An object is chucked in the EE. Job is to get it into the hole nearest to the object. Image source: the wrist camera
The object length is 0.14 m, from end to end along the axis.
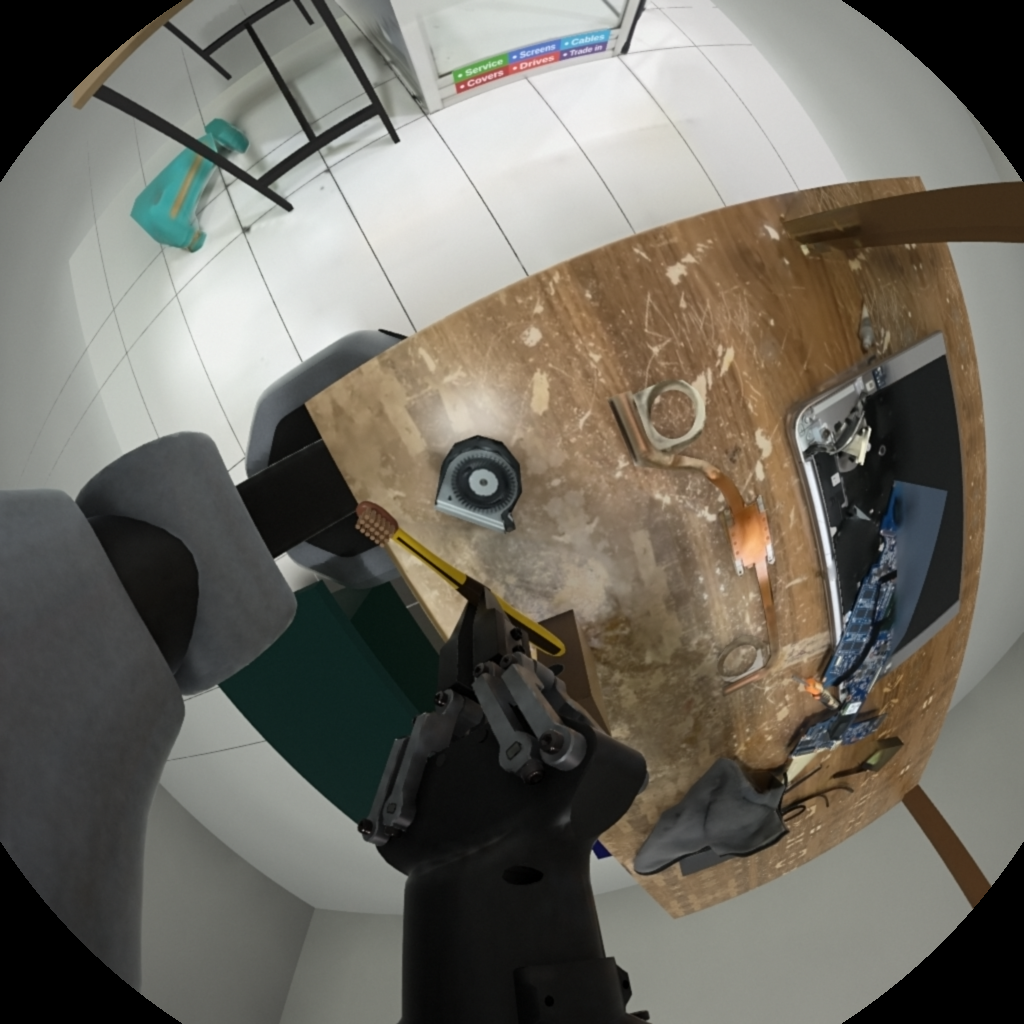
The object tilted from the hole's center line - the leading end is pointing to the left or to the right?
Right
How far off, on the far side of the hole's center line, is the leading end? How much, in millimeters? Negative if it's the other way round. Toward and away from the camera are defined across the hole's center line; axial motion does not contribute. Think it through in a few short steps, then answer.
Leading end at [562, 652], hole at [553, 670]
Gap along the axis ≈ 12.0 mm
Pushed straight in, it lands at [569, 667]
Its miss has a component of 4.0 px nearer to the camera
Scale that way ≈ 0.99 px/mm
Offset = 4.0 / 0.99 = 4.0 mm
Final answer: -4.0
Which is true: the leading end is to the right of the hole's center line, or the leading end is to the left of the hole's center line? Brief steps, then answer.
Leading end at [562, 652], hole at [553, 670]
Gap along the axis ≈ 12.0 mm
Pushed straight in, it lands at [569, 667]
Its miss has a component of 15.9 px to the right
Scale that way ≈ 1.69 px/mm
Offset = 15.9 / 1.69 = 9.4 mm
Final answer: Right
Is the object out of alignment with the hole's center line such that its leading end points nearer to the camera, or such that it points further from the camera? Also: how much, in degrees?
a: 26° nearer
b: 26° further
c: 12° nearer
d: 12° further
d
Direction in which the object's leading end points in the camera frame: [0.67, 0.60, 0.44]
